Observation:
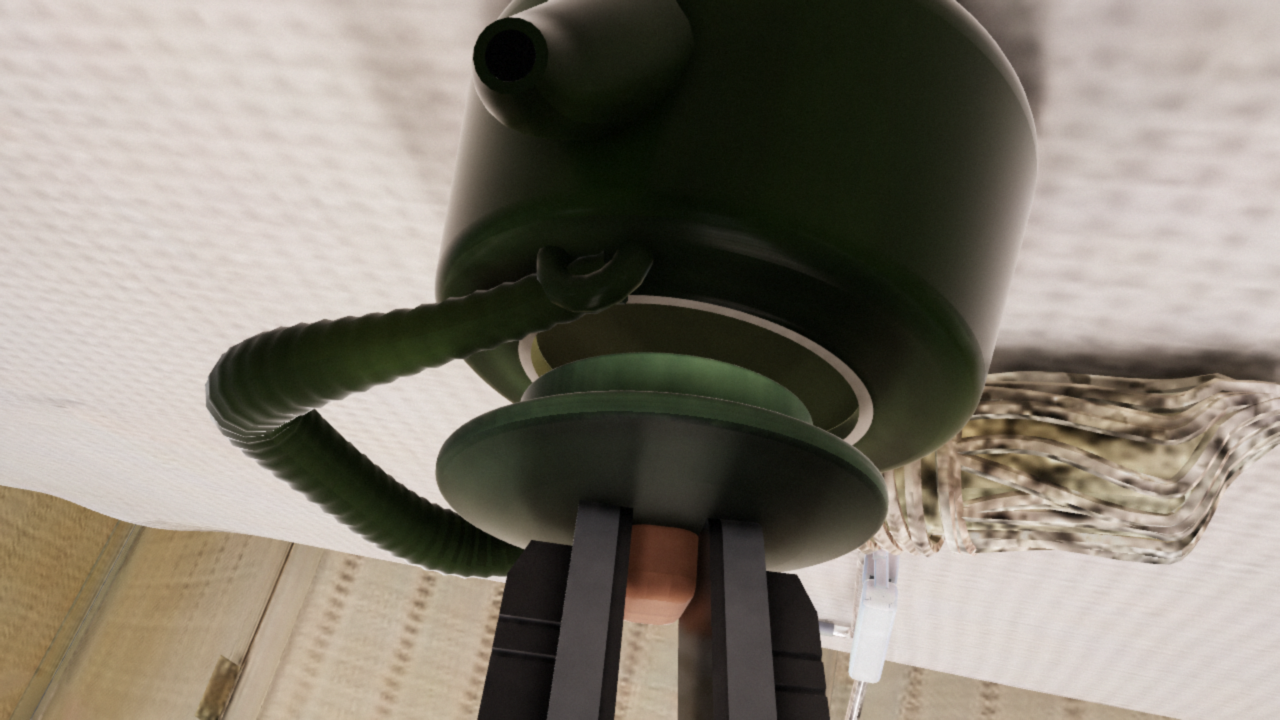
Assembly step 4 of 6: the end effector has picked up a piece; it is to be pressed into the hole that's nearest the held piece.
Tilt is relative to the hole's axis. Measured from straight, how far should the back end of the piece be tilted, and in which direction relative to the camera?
3°, away from the camera

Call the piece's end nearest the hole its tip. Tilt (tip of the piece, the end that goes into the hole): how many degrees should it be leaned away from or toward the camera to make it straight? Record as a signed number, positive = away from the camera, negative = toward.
-3°

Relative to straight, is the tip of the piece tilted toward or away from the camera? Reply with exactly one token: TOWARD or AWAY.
AWAY

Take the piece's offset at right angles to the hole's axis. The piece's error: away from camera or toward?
Toward the camera.

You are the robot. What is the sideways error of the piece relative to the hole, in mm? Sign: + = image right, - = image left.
-3 mm

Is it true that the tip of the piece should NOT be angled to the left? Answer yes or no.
yes

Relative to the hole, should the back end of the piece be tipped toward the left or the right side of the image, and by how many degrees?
Toward the left side, 8 degrees

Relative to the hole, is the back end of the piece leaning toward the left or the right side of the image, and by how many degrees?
Toward the right side, 8 degrees
